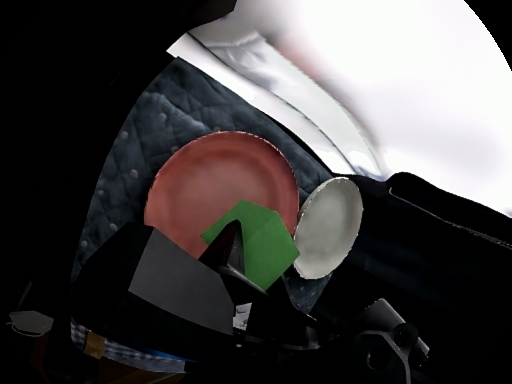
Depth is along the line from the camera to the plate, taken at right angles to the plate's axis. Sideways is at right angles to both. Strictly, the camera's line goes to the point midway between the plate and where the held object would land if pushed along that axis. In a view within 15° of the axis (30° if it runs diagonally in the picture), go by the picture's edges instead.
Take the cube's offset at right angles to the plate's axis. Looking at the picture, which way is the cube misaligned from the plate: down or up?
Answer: Down

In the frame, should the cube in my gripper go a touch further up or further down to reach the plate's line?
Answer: up

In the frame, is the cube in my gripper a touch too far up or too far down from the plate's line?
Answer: down

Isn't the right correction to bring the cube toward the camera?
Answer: No

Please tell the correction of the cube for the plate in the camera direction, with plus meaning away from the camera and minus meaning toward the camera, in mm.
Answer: +12.7 mm

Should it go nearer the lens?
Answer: No

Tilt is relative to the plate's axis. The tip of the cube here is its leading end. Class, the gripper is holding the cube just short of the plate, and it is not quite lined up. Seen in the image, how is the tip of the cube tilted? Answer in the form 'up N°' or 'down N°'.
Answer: down 3.9°

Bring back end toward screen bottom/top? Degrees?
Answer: Toward screen bottom, 3.9°

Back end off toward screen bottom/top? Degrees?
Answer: Toward screen top, 3.9°

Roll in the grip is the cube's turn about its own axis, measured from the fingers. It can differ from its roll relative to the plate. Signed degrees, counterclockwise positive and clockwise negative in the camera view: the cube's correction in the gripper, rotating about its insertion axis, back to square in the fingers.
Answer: 8.8°

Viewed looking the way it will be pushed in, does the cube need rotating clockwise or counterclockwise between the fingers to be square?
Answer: counterclockwise
